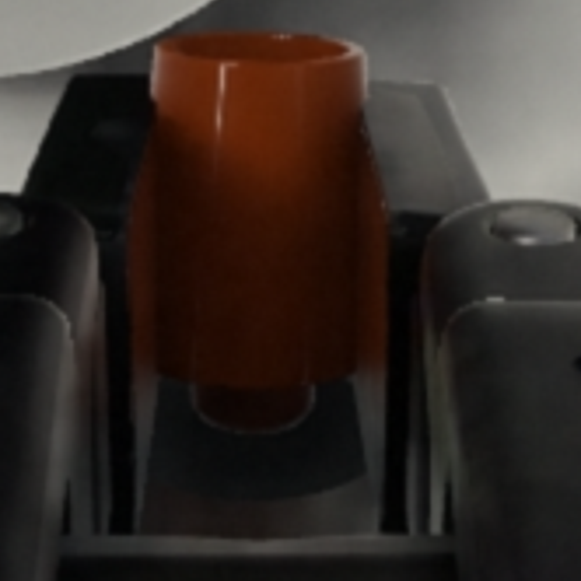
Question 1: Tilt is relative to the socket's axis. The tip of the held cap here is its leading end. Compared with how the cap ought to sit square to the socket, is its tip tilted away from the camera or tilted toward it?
Toward it

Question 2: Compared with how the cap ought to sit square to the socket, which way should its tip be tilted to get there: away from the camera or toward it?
Away from the camera

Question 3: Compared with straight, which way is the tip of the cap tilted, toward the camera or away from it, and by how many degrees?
Toward the camera, 10°

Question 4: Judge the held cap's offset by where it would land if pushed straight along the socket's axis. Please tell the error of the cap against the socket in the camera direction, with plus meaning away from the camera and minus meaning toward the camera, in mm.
-1.5 mm

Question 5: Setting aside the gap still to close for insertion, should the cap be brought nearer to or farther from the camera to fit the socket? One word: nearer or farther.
farther
